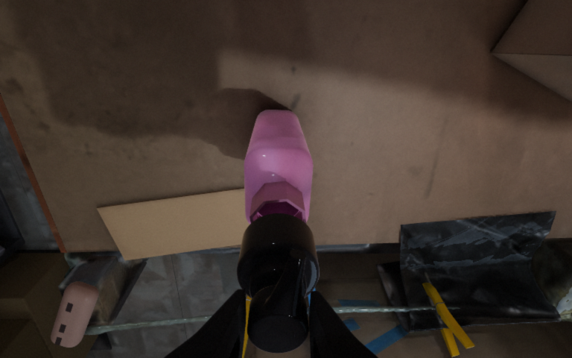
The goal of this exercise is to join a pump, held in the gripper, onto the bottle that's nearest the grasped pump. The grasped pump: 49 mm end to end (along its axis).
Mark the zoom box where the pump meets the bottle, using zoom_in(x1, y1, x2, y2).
zoom_in(140, 118, 380, 358)
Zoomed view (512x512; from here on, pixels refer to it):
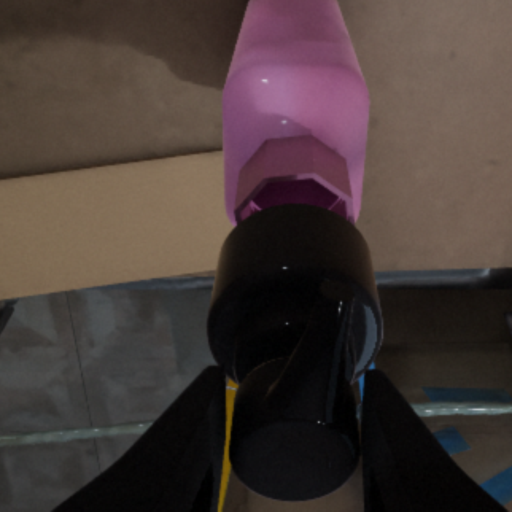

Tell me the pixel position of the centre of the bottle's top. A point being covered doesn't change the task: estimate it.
(295, 225)

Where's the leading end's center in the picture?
(295, 269)

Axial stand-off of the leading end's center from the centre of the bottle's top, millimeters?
8.0 mm

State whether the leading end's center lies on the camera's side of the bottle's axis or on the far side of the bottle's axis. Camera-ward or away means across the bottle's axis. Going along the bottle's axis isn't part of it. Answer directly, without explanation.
Far side

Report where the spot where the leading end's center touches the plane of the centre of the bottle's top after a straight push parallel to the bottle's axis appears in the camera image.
(295, 248)

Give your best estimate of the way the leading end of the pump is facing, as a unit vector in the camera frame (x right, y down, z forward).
[-0.02, -0.42, 0.91]

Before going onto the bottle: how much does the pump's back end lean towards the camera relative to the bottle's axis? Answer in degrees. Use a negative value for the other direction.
+1.4

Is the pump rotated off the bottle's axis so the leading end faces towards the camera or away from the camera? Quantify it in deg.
1.4° away
